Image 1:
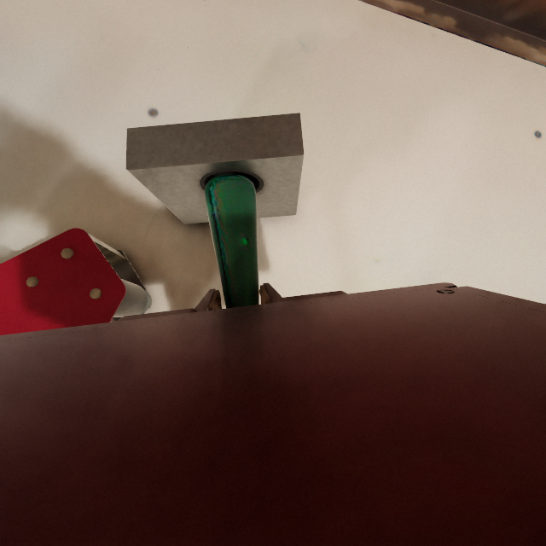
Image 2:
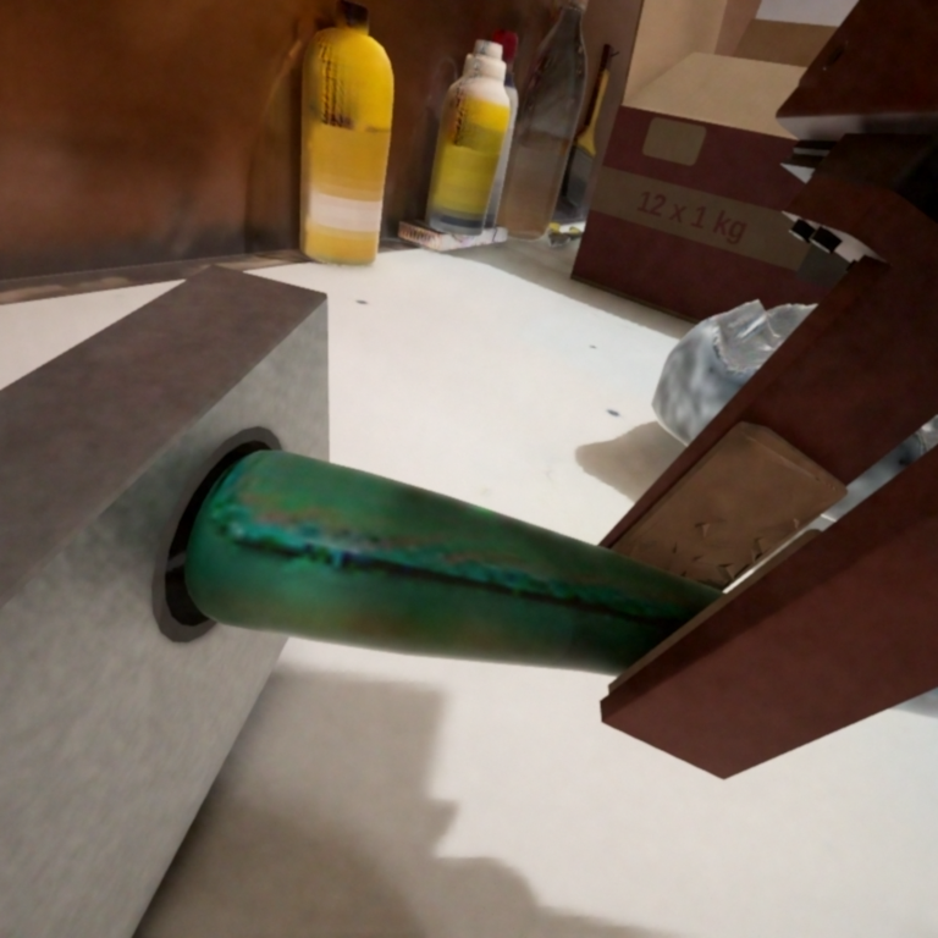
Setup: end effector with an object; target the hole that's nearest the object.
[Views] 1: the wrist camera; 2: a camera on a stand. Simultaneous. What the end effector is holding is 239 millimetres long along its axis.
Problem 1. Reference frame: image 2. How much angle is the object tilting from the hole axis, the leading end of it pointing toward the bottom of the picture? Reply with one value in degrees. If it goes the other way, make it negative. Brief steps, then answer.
Leading end at [227, 526]
50 mm back along its center line: [509, 589]
If it were straight, that would be at [508, 603]
The difference has a component of 13.8 px toward the top of the picture
At about 6.0 px/mm, that's 13.8 / 6.0 = 2.3 mm
Its tail end leans asin(2.3 / 50) = 3° that way, so its leading end points toward the bottom of the picture
Answer: 3
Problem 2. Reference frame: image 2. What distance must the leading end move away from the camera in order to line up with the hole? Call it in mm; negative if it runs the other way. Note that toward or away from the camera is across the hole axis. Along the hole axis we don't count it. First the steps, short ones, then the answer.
Image 2: leading end at [227, 526], hole at [231, 528]
Image 1: leading end at [229, 183], hole at [232, 184]
Let g be the gap along the axis, d the offset away from image 2's camera, and s the offset downward in image 2
s ≈ -0.2 mm
In image 2 it looks -0.8 mm out along the axis: 0.91 g + 0.41 d = -0.8
In image 1 it looks -1.8 mm across the axis (right is positive): 0.71 d - 0.7 s = -1.8
Solving: g = 0.4 mm, d = -2.7 mm
Answer: 2.7
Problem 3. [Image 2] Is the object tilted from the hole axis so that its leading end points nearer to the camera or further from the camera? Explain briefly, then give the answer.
If it were straight, the object would be seen about 65° from end-on
It's seen about 68° from end-on
Its tail end leans 68 - 65 = 3° further from the camera, so its leading end points nearer to the camera
Answer: Nearer
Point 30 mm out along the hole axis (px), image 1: [234, 229]
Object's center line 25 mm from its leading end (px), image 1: [233, 220]
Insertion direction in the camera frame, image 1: [-0.07, -0.98, 0.16]
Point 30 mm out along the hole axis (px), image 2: [393, 573]
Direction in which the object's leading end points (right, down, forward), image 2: [-0.98, -0.22, 0.00]
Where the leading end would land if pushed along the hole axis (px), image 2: [225, 525]
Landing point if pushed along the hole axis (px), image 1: [229, 183]
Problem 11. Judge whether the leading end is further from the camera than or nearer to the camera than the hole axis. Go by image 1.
Nearer
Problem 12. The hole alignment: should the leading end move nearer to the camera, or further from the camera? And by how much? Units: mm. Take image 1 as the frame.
2.1 mm further
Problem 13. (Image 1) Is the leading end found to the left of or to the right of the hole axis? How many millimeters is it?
1.8 mm left
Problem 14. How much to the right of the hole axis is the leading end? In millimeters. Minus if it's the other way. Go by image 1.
-1.8
